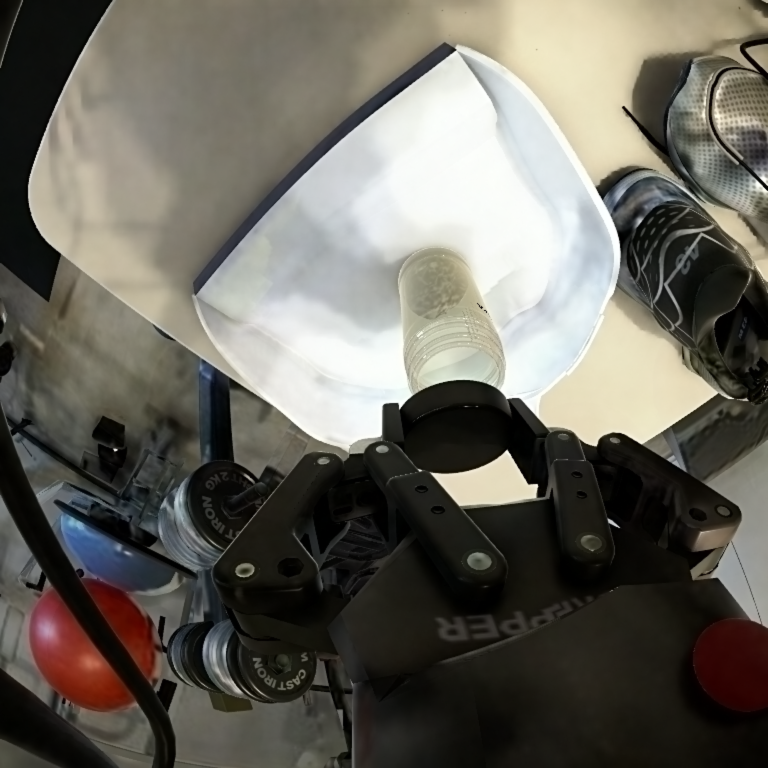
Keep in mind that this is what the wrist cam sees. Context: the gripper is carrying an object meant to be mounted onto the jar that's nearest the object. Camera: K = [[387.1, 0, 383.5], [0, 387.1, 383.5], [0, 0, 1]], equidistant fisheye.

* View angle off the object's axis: 52.6°
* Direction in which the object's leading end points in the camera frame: [-0.02, -0.72, 0.69]
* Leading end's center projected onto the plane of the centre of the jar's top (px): (449, 398)
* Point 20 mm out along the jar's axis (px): (466, 414)
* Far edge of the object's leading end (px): (459, 450)
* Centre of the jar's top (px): (459, 382)

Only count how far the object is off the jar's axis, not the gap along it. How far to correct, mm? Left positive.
-5.7 mm

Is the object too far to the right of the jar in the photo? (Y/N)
N
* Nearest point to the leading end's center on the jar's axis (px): (463, 403)
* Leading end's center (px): (453, 419)
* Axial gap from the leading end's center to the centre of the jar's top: 13.4 mm

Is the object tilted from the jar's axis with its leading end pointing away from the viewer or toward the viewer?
Toward

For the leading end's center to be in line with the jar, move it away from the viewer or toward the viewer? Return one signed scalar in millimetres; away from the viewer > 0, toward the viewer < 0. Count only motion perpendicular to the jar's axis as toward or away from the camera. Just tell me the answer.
-8.8

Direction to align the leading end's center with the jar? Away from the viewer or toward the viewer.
Toward
